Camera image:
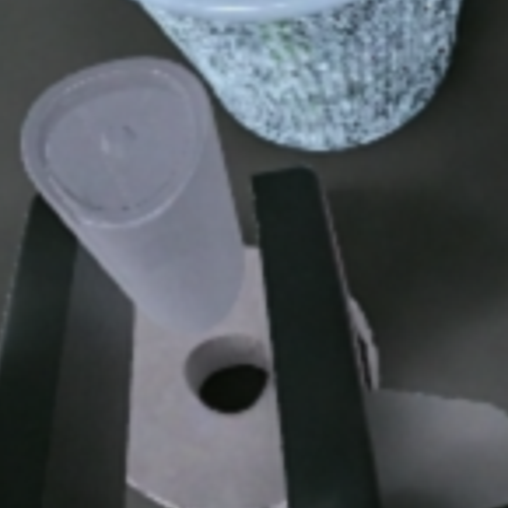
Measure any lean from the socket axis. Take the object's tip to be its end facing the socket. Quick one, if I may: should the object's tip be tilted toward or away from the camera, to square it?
Toward
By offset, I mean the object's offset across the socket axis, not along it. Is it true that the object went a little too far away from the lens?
No
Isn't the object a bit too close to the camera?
Yes
